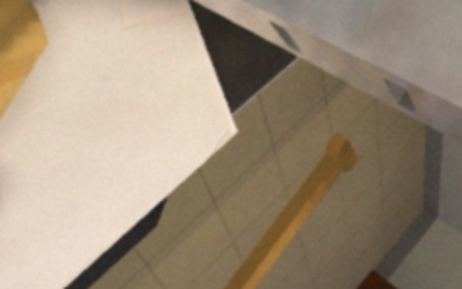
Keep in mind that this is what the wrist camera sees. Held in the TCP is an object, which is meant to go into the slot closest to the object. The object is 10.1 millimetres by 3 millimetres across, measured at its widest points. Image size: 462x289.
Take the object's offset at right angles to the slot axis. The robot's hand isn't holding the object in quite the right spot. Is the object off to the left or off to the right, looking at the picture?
It's off to the left.
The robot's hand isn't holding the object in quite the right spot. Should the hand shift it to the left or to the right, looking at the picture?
It should shift it to the right.
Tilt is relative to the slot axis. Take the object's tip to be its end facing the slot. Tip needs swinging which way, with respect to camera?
Toward the camera.
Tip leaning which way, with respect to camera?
Away from the camera.
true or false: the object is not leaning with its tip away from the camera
false
